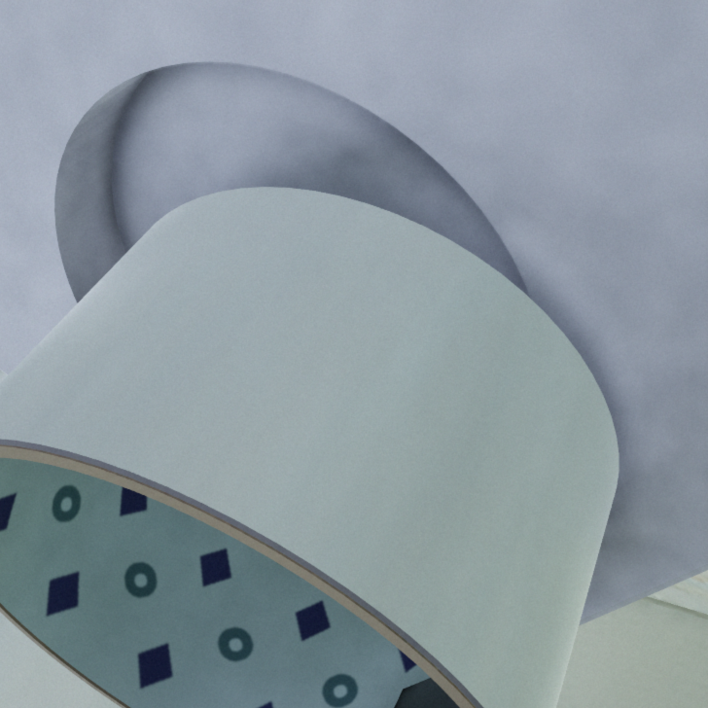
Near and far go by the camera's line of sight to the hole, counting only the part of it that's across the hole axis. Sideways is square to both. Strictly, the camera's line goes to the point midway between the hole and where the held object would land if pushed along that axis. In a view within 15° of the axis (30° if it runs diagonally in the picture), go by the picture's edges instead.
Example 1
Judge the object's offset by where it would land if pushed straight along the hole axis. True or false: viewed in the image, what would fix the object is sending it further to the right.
False
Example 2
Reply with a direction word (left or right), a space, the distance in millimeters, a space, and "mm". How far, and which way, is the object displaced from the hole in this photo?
right 16.7 mm
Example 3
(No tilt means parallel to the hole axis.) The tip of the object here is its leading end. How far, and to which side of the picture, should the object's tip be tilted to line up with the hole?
3° to the right
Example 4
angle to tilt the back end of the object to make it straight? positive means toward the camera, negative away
+3°
